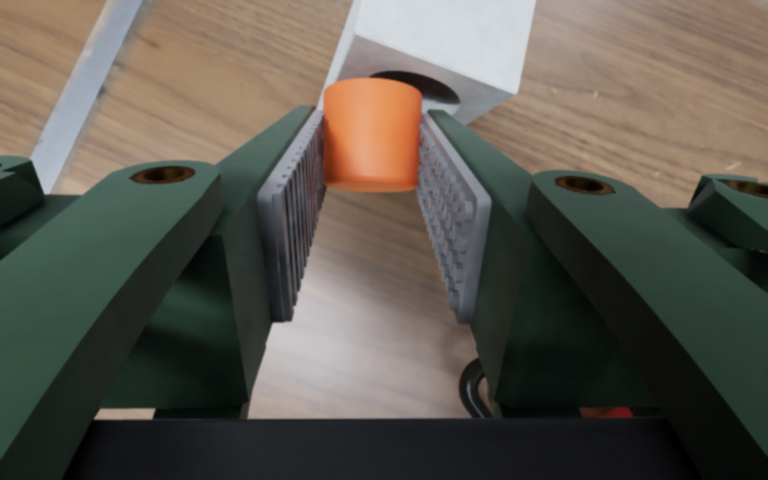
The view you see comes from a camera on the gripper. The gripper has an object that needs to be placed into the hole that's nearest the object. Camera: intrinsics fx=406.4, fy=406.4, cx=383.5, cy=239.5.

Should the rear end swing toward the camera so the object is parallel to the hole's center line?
yes

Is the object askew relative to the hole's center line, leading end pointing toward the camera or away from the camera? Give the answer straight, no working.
toward

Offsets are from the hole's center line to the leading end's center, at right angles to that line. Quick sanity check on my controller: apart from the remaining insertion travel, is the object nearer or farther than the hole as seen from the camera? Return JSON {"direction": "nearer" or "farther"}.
{"direction": "nearer"}

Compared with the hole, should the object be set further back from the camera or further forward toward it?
Further back
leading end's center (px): [373, 96]
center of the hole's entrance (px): [411, 97]
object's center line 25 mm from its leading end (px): [370, 186]
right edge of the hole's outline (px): [458, 109]
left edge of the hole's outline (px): [362, 85]
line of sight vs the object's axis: 71°
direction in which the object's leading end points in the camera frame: [0.03, -1.00, -0.01]
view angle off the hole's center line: 66°
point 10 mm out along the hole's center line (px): [403, 130]
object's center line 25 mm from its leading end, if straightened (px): [353, 182]
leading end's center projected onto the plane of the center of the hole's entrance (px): [375, 86]
